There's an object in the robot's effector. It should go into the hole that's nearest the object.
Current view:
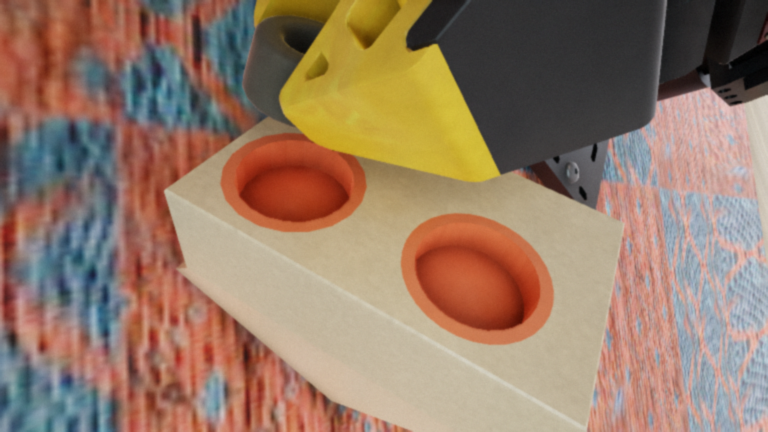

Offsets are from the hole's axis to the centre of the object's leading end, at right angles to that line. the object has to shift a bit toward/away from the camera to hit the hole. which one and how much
toward, 13.6 mm
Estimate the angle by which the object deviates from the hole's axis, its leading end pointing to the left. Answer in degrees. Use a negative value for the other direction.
10
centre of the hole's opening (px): (296,177)
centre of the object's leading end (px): (299,97)
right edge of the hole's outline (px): (354,179)
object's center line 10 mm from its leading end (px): (308,58)
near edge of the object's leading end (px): (299,131)
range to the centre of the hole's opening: 10.3 cm
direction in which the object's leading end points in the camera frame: [-0.33, 0.66, 0.67]
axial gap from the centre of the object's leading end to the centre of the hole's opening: 12.3 mm
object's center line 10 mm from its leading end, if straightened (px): (300,57)
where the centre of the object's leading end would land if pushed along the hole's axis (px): (298,139)
